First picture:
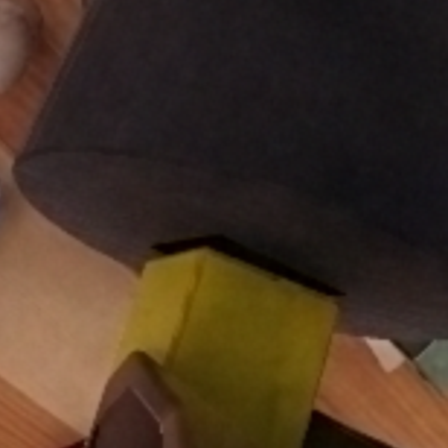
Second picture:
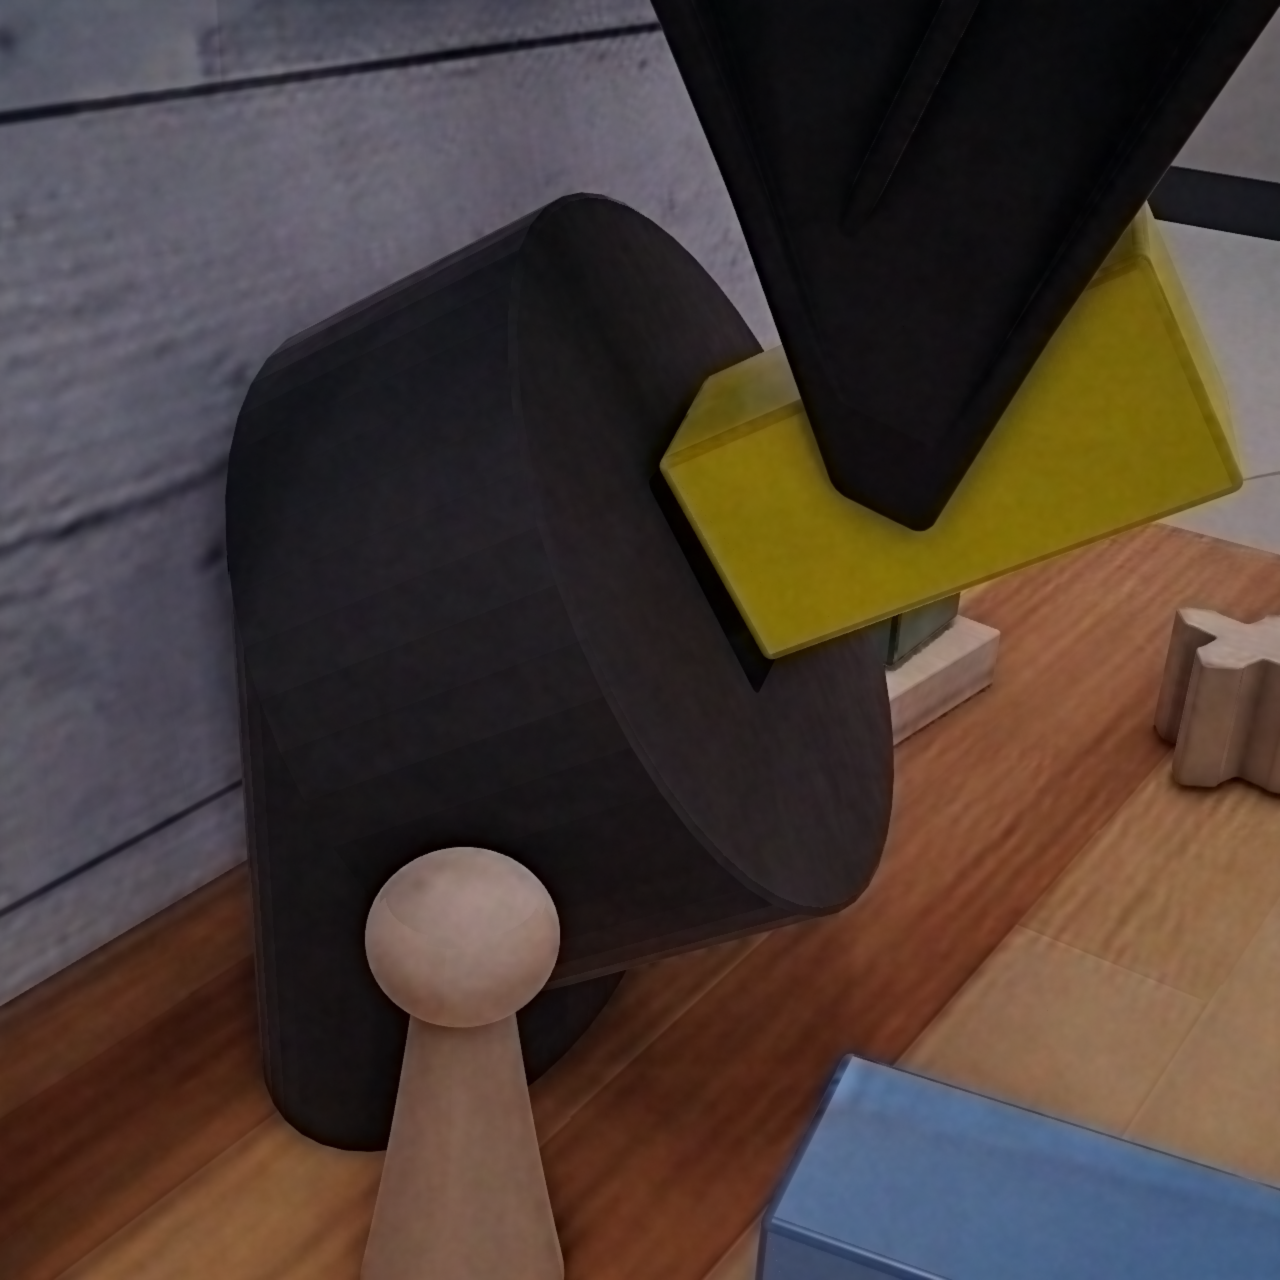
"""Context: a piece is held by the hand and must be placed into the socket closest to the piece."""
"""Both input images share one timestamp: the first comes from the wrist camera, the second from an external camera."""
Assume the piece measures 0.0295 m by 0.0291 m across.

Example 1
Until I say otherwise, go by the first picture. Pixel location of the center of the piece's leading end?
(239,279)
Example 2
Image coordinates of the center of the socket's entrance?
(244,270)
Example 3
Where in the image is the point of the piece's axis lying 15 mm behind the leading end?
(216,355)
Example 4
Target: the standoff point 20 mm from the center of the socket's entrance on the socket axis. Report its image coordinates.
(212,366)
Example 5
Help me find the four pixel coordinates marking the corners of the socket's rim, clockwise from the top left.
(147,245), (220,234), (349,295), (261,296)
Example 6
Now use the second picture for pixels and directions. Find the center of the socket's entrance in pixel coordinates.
(732,545)
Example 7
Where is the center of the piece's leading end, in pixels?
(732,516)
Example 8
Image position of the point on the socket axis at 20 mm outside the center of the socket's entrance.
(870,492)
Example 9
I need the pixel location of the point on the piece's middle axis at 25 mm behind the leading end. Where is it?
(911,444)
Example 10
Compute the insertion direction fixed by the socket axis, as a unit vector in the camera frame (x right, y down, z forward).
[-0.85, 0.31, 0.43]
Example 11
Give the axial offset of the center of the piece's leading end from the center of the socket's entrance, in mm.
3 mm
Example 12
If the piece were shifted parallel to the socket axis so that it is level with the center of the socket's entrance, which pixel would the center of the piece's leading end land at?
(712,524)
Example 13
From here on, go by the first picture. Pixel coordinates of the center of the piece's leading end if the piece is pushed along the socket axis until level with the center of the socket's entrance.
(244,264)
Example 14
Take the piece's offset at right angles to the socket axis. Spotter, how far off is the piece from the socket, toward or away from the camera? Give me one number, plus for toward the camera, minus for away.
+5 mm
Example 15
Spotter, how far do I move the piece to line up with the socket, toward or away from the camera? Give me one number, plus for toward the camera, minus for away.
-5 mm
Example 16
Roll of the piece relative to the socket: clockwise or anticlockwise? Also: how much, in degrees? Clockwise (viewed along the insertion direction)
Anticlockwise, 5°
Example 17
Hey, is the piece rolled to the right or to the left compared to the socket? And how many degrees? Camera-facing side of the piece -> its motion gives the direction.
Left, 5°
